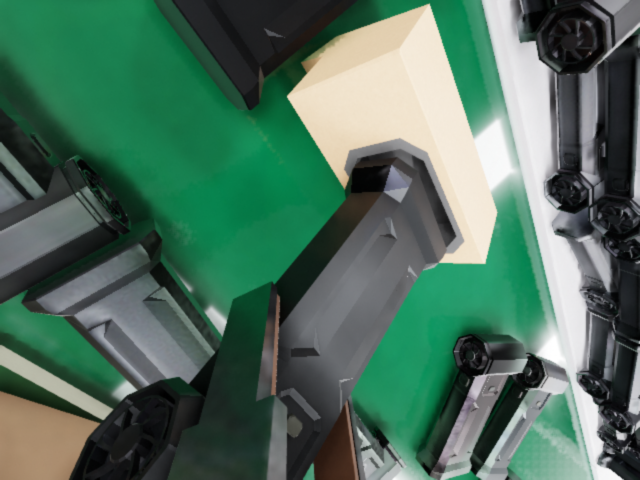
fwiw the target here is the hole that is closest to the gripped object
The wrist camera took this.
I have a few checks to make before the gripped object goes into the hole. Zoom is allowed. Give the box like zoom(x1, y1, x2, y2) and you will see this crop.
zoom(160, 90, 550, 480)
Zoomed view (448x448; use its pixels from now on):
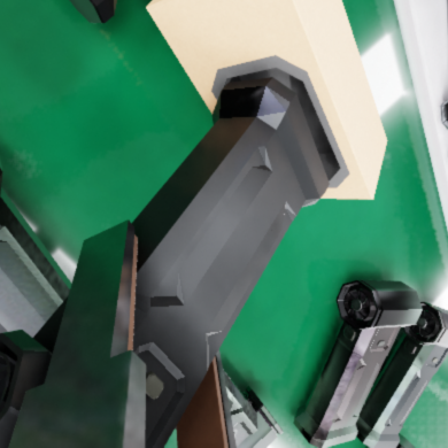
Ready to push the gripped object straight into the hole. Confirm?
Not yet. Swing the gripped object's rear end 8° to the right, pivoting on its leading end. Then slide it straight in.
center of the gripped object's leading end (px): [276, 140]
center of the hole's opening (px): [280, 132]
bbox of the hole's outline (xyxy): [222, 68, 337, 181]
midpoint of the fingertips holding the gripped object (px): [156, 293]
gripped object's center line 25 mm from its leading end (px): [249, 180]
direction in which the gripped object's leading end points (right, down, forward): [0.55, -0.67, 0.49]
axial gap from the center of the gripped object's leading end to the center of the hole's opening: 5 mm
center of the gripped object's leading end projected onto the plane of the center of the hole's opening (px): [280, 132]
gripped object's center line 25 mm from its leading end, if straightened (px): [257, 184]
